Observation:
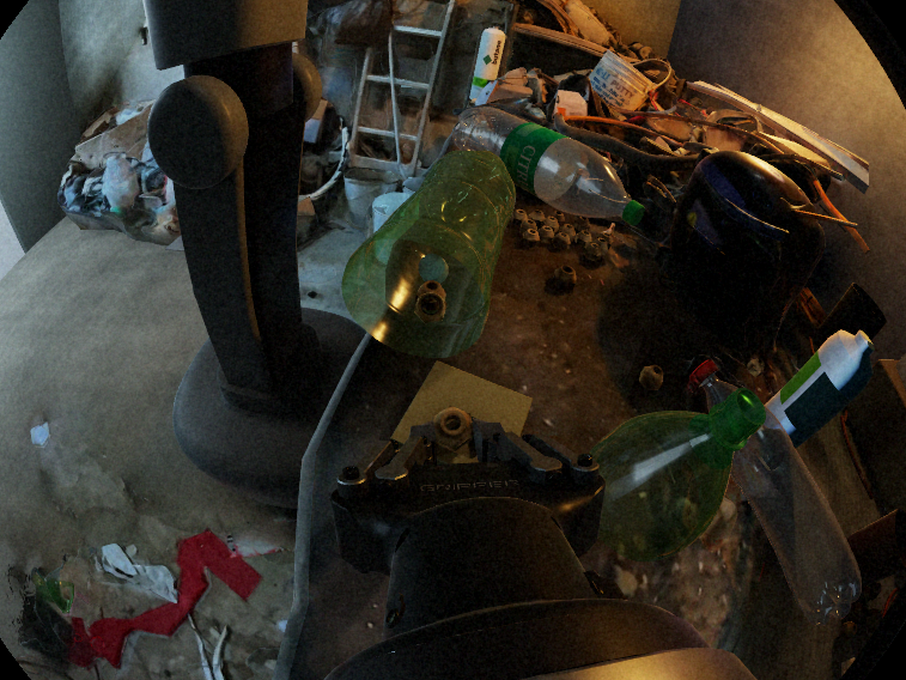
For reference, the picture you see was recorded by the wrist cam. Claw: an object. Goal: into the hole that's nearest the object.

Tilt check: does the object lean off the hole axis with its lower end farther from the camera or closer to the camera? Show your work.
Lower end at (452, 431)
10 mm back along its center line: (452, 426)
If it were straight, that would be at (454, 423)
The difference has a component of 3.1 px closer to the camera
At about 1.4 px/mm, that's 3.1 / 1.4 = 2.2 mm
Its back end leans asin(2.2 / 10) = 13° that way, so its lower end points farther from the camera
So: Farther

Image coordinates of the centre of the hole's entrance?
(467, 435)

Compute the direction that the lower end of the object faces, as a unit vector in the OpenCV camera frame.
[-0.02, 0.50, 0.86]

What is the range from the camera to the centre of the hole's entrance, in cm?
24.3 cm

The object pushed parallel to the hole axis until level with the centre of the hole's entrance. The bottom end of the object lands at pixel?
(451, 433)

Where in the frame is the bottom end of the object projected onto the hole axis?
(468, 433)
